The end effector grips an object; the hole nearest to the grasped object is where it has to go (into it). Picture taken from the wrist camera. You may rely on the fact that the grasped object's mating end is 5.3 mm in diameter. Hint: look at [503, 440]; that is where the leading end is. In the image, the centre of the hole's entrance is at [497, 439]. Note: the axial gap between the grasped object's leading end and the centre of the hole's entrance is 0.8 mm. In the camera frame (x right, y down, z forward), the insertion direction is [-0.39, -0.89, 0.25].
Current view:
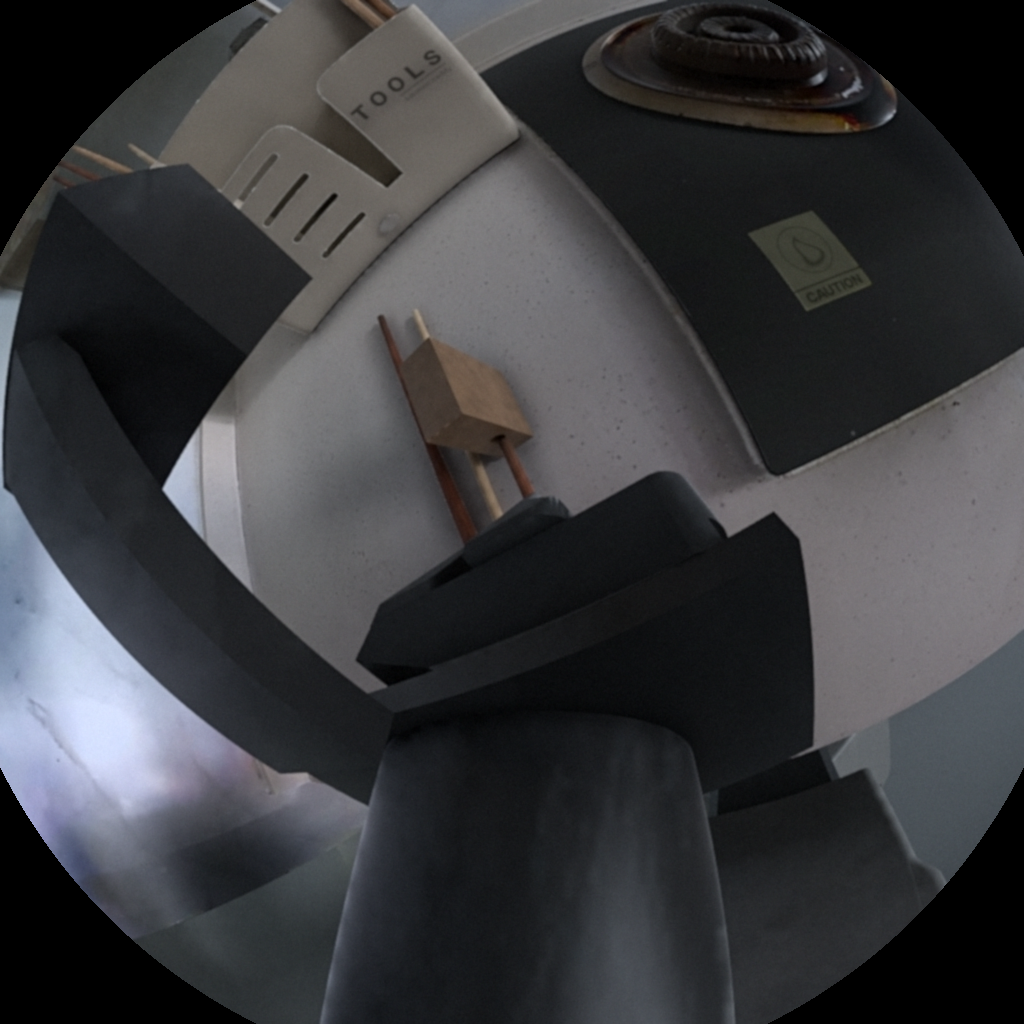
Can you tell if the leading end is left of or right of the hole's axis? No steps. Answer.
Right

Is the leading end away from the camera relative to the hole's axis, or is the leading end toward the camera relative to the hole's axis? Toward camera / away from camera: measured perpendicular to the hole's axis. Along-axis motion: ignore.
Away

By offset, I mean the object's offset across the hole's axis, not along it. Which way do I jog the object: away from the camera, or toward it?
toward
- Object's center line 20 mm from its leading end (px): [523, 483]
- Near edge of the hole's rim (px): [495, 435]
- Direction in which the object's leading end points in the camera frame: [-0.40, -0.89, 0.24]
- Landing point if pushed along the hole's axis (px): [502, 439]
